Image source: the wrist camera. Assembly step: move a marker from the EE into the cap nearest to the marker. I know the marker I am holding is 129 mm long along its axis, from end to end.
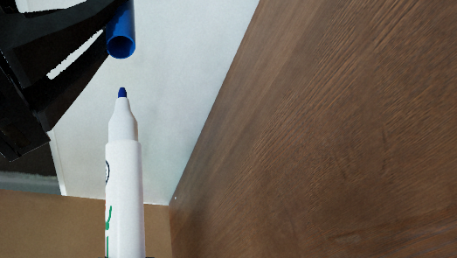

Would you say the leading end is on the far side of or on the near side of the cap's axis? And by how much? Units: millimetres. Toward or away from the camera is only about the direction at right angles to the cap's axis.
7.4 mm to the near side

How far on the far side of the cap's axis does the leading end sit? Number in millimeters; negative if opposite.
-7.4

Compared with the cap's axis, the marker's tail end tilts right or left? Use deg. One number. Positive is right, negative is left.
1

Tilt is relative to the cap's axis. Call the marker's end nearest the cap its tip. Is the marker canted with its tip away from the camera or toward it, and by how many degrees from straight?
Tip toward the camera, 6°

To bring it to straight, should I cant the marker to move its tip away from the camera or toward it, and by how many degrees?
Tip away from the camera, 6°
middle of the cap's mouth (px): x=120, y=47
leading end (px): x=122, y=87
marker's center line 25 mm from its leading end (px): x=123, y=140
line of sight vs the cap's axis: 44°

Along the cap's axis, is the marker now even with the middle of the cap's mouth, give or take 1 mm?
no
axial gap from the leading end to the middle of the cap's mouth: 30.0 mm
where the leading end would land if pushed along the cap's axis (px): x=122, y=34
